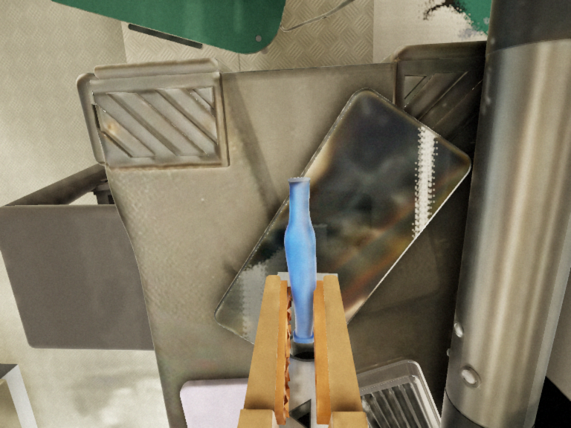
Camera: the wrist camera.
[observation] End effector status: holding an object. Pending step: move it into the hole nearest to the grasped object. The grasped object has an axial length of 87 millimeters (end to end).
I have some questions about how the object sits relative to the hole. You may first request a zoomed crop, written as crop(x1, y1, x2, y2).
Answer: crop(260, 290, 360, 390)
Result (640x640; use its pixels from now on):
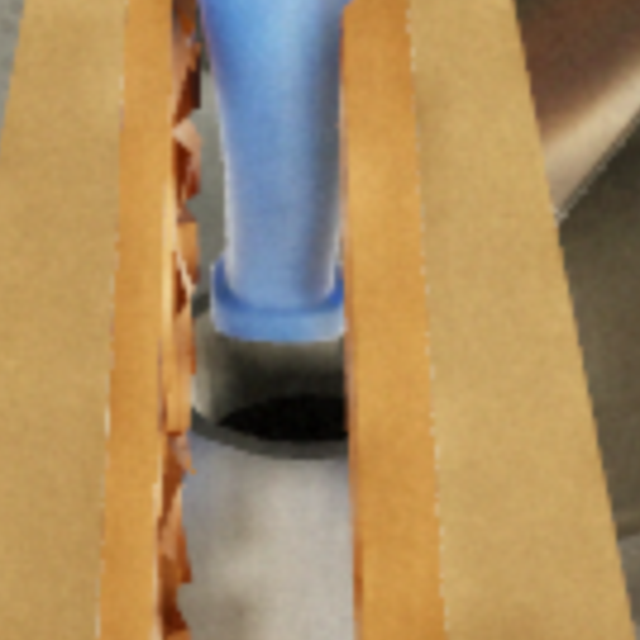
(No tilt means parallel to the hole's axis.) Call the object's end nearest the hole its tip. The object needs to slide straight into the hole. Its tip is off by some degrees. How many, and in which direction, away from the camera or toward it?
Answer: 1.7 degrees, toward the camera.
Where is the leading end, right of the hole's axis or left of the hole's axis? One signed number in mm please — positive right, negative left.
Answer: -0.2
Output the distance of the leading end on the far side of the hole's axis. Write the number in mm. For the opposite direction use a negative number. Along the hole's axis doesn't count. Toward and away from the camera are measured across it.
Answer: 1.7
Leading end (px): (280, 330)
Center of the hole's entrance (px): (285, 360)
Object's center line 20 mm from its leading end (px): (274, 197)
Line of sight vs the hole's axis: 17.5 degrees
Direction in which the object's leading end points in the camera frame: [0.06, 0.67, 0.74]
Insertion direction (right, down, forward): [0.07, 0.65, 0.76]
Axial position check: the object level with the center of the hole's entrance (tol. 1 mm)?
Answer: Yes
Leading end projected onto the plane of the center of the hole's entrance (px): (280, 332)
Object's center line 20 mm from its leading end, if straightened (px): (272, 208)
